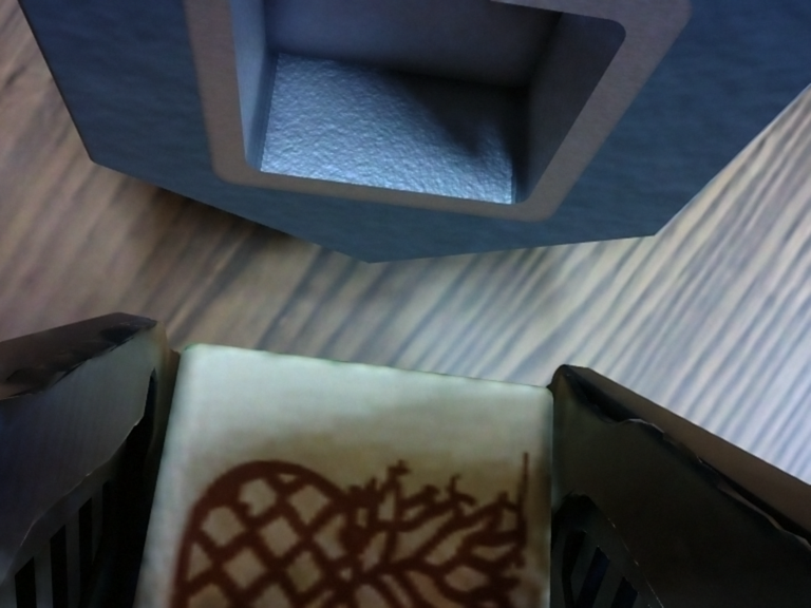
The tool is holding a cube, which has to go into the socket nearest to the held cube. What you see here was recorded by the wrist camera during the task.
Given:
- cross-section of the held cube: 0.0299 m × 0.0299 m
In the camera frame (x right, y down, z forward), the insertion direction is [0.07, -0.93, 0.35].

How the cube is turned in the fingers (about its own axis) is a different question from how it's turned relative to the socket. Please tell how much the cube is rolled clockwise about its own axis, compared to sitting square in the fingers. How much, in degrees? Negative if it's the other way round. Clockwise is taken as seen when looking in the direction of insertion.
1
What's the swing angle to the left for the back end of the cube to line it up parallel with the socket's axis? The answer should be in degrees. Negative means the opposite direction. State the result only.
-1
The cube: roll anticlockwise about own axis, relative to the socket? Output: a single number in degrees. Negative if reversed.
-2
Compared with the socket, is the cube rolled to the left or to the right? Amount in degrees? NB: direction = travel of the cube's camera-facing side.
2° right
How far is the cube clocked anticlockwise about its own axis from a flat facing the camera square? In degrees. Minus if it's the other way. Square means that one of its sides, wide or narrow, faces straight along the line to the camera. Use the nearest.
-5
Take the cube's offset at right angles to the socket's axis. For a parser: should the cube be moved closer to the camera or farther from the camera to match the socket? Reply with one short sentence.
It should be moved closer to the camera.
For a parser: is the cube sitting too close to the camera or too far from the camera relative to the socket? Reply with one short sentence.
It is too far from the camera.
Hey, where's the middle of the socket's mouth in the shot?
[407, 108]
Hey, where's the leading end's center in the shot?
[355, 404]
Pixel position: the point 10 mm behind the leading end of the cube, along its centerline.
[343, 512]
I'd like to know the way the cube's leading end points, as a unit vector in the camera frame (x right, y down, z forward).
[0.08, -0.93, 0.35]
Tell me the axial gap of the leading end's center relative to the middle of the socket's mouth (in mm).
32.3
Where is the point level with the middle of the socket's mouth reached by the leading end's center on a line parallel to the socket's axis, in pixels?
[383, 115]
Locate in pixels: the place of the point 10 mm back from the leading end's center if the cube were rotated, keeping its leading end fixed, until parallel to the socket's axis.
[345, 512]
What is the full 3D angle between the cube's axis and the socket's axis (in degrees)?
1
